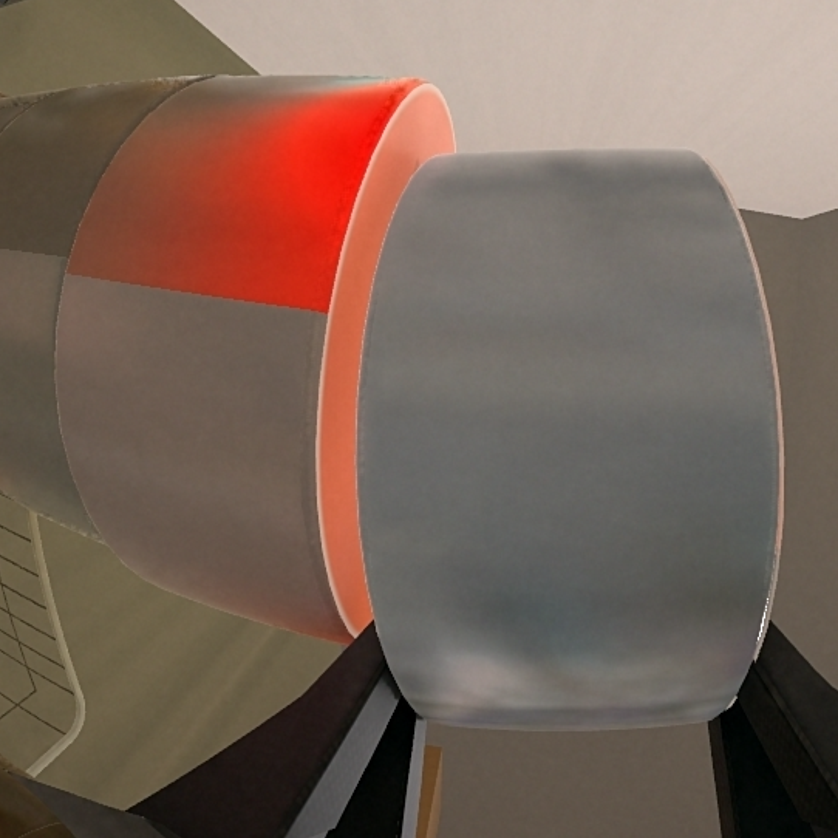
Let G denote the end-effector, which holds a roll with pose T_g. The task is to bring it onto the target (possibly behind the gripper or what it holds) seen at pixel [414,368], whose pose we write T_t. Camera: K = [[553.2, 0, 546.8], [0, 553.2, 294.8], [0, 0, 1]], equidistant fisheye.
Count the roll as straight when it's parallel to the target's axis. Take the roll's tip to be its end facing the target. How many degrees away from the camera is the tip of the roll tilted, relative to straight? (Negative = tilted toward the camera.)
6°
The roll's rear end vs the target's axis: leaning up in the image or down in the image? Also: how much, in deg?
Up, 6°
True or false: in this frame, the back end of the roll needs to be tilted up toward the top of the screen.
False
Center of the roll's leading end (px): (457, 439)
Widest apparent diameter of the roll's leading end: 569 px
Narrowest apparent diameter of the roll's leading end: 144 px
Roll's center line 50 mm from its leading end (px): (673, 435)
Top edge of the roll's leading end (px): (462, 181)
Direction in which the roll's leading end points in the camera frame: [-1.00, 0.02, 0.04]
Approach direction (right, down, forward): [-0.99, -0.11, -0.03]
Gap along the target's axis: 11.8 mm
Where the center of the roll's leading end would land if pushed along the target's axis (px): (407, 433)
